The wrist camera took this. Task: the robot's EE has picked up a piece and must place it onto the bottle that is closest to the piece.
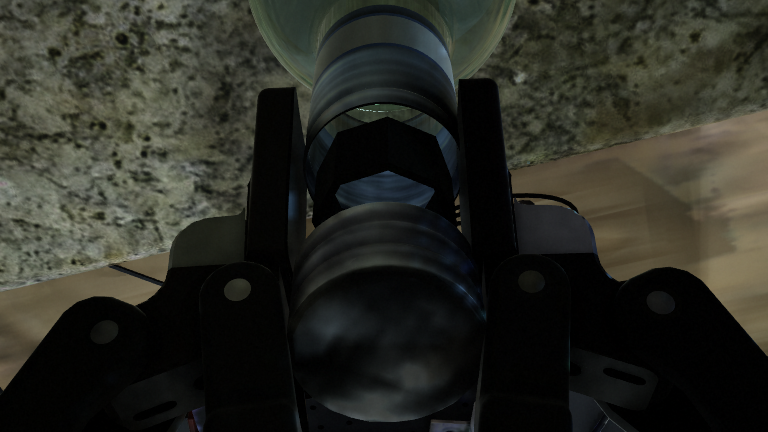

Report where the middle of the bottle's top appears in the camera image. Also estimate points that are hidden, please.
(384, 224)
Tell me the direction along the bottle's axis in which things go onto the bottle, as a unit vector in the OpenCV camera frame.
[0.00, -0.59, 0.81]
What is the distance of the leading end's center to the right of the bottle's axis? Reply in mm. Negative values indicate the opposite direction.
+0.1
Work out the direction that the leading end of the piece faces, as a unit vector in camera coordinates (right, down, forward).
[-0.02, -0.55, 0.83]
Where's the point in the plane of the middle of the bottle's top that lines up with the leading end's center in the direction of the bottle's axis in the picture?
(385, 239)
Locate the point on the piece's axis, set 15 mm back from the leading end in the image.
(387, 338)
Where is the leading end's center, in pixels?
(385, 276)
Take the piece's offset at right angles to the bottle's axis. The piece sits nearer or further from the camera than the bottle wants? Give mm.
Further, 3.1 mm.
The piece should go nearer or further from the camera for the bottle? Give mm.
Nearer, 3.1 mm.
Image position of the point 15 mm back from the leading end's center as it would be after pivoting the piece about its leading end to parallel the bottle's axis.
(386, 341)
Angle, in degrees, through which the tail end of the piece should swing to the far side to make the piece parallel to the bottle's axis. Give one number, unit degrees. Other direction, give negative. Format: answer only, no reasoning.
+2.4
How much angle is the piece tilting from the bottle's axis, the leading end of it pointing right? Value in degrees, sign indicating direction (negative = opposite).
-0.9
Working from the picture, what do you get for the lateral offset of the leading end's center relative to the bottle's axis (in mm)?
3.1 mm
